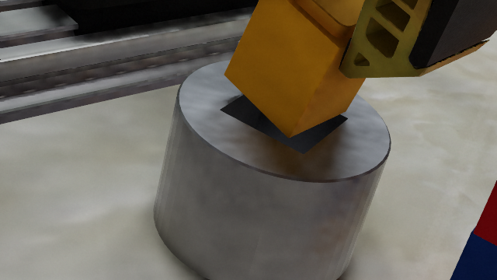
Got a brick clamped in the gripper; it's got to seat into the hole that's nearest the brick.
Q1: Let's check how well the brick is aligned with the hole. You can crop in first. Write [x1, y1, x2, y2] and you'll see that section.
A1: [200, 0, 430, 230]
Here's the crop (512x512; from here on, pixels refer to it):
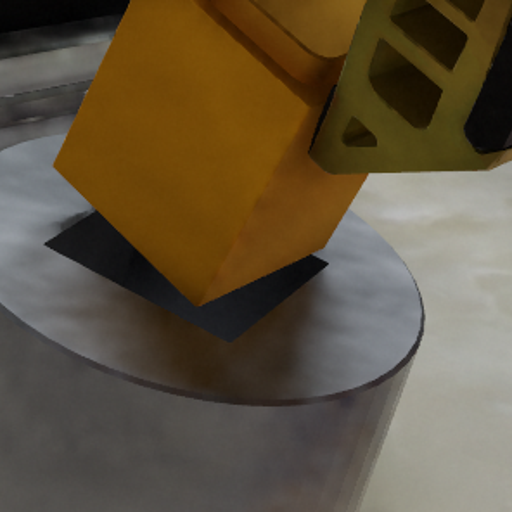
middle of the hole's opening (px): (189,254)
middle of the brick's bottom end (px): (190,207)
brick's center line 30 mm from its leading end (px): (272,55)
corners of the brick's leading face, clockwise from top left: (50,165), (185,117), (325,248), (196,308)
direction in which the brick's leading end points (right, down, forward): [-0.36, 0.69, 0.63]
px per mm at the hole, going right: 6.7
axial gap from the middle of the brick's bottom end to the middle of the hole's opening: 4.6 mm
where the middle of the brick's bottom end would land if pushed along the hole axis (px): (183,233)
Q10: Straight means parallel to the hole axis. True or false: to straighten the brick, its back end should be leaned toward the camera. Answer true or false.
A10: false
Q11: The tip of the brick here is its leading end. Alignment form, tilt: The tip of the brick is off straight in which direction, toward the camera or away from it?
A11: The tip is off straight by 7° away from the camera.
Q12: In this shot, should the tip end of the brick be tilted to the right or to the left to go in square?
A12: It should be tilted to the right.
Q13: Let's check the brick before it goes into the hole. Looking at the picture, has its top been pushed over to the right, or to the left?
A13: Right
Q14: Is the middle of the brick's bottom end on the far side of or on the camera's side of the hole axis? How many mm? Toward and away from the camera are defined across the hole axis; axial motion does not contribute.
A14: far side, 5.6 mm
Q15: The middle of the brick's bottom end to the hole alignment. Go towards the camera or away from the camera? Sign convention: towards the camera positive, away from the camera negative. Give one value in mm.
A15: 5.6
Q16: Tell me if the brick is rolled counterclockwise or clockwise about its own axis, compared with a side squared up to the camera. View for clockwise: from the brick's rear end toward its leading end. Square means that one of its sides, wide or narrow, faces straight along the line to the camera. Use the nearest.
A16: clockwise
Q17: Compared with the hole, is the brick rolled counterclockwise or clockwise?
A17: clockwise
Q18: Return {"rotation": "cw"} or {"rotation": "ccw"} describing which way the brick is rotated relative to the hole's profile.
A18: {"rotation": "cw"}
